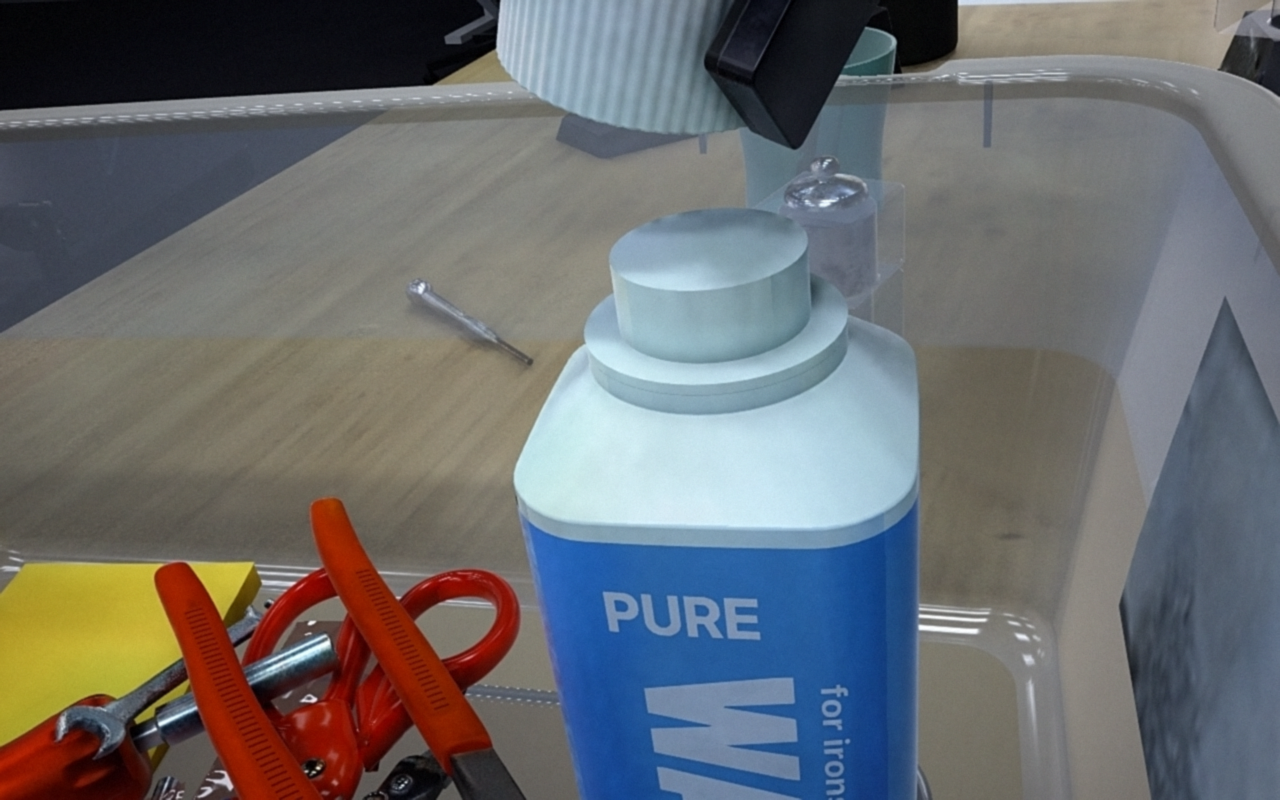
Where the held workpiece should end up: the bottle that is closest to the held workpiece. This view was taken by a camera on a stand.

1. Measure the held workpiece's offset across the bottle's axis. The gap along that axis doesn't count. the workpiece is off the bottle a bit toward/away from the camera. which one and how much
away, 12 mm

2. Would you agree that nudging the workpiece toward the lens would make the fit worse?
No

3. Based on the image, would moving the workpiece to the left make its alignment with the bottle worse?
Yes

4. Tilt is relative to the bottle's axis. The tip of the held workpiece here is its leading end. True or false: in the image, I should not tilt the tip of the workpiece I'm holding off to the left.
True

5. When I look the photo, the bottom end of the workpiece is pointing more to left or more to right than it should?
left

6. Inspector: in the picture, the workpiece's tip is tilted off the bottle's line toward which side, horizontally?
Left

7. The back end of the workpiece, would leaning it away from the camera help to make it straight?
Yes

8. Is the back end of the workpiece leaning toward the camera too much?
Yes
